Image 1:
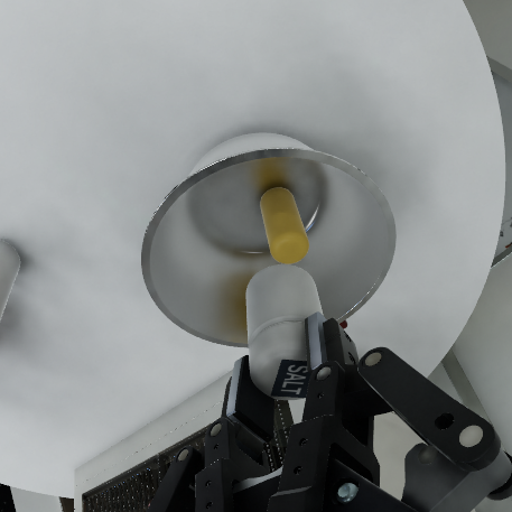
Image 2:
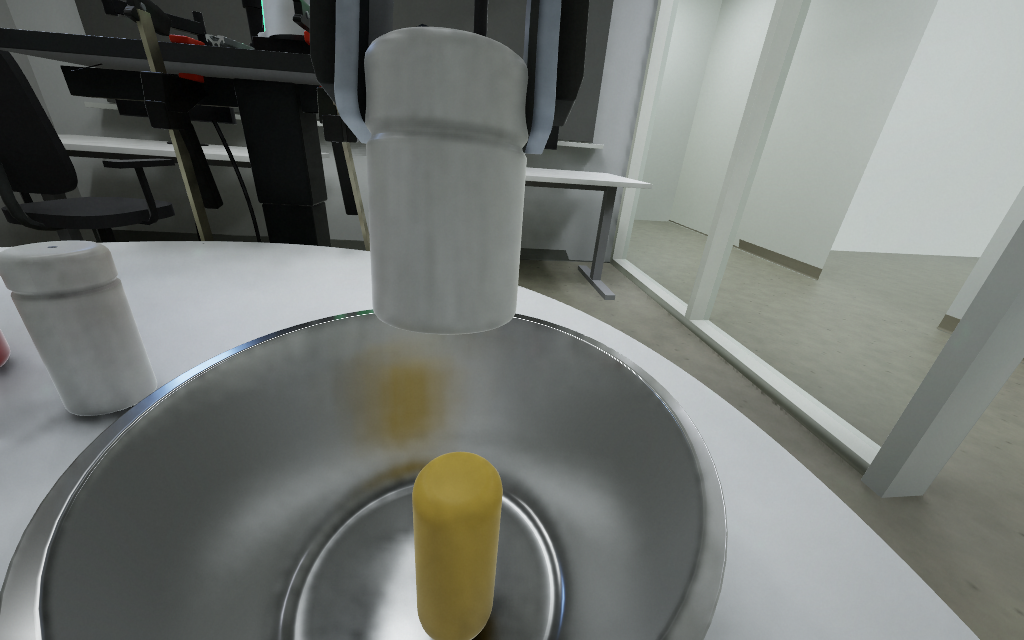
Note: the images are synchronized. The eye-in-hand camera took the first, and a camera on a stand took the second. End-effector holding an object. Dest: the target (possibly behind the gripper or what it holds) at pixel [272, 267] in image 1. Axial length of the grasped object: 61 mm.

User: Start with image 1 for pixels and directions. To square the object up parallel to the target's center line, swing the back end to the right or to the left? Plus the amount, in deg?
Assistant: 4 degrees right
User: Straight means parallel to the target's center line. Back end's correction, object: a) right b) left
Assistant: a
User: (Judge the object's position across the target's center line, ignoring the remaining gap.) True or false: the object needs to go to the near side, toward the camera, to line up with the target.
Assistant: False
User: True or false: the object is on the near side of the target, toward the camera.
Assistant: True
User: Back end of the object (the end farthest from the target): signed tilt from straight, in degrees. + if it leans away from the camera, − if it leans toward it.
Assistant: -7°
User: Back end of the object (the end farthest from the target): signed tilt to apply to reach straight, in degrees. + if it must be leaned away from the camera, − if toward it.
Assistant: 7°
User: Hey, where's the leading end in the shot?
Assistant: [280, 290]
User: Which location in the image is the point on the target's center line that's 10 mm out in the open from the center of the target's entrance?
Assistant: [275, 278]
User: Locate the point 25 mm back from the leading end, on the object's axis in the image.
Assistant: [285, 323]
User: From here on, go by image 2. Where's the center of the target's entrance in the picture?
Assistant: [428, 408]
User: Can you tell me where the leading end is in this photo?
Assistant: [446, 315]
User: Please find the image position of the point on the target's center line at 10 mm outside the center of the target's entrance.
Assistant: [427, 378]
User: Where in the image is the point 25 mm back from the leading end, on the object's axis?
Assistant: [447, 218]
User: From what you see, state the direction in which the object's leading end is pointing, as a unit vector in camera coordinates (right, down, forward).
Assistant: [-0.06, 0.96, 0.28]
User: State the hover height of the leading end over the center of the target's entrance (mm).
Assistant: 27
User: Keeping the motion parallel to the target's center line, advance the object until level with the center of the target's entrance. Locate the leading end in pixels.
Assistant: [446, 397]
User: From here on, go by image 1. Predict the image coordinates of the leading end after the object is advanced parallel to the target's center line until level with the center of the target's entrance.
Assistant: [273, 257]
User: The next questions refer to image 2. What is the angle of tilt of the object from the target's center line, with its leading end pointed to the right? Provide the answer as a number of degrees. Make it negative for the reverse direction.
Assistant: -1
